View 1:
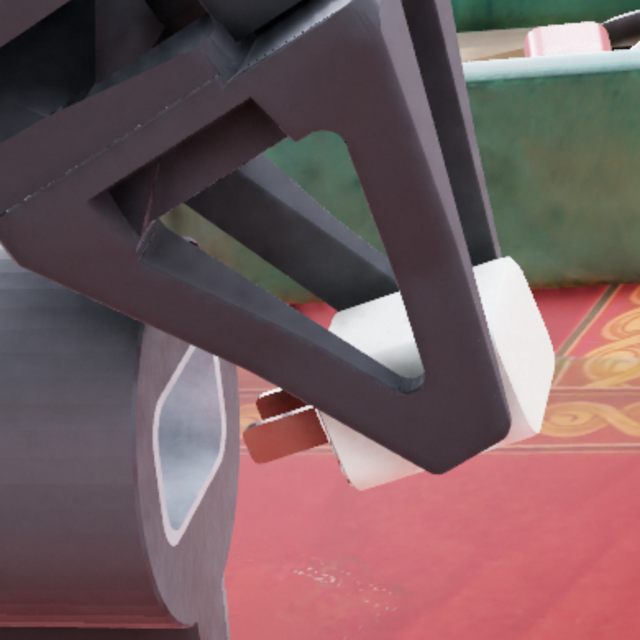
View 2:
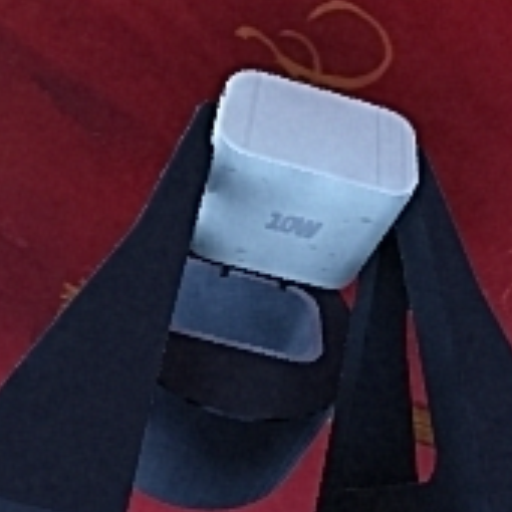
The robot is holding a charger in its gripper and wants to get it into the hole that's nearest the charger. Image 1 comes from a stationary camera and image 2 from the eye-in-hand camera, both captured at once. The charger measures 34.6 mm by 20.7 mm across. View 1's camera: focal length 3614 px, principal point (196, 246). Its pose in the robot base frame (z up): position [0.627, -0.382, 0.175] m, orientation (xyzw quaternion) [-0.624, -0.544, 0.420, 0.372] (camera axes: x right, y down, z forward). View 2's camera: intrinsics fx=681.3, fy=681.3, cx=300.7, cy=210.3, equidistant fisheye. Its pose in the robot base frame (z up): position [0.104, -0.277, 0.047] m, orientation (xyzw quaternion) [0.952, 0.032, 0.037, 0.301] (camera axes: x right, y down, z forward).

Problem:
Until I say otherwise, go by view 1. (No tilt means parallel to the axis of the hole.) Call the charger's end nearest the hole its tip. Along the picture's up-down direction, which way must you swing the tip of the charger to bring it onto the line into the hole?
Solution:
Upward
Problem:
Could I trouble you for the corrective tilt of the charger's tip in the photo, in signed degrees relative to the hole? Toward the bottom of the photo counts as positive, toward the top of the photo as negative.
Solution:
-17°
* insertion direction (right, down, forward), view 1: [-0.96, 0.02, 0.27]
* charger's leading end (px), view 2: (253, 273)
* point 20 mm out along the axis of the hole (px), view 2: (268, 240)
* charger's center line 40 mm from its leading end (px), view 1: (489, 354)
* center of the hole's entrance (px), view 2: (237, 306)
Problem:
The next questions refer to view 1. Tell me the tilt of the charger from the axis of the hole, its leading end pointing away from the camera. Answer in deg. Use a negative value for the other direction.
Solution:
3
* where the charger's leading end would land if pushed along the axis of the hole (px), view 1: (190, 430)
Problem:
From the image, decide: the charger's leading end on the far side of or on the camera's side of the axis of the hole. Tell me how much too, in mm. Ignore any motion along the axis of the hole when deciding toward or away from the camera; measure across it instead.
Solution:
0 mm
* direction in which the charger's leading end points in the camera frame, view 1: [-0.90, 0.31, 0.30]
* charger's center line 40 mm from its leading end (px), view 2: (312, 152)
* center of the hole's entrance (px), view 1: (190, 431)
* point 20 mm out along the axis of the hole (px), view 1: (312, 431)
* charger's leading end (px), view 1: (254, 430)
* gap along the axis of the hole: 11 mm
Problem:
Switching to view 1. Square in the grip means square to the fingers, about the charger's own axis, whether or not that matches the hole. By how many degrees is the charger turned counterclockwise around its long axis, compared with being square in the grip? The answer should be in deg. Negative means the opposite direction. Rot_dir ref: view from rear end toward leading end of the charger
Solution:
-1
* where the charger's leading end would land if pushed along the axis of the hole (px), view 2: (237, 307)
